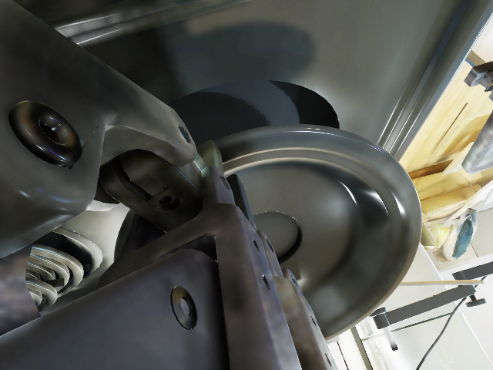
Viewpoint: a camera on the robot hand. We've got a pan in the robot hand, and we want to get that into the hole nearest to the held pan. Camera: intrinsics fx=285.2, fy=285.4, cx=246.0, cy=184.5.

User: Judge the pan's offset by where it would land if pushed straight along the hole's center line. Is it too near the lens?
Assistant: No

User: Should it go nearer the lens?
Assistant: Yes

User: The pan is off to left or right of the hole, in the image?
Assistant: Right

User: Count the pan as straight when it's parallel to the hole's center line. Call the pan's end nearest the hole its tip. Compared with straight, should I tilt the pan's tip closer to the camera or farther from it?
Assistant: Closer to the camera.

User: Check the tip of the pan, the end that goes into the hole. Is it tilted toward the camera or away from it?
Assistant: Away from it

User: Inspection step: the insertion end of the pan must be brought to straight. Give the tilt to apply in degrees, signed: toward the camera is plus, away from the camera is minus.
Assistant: 27°
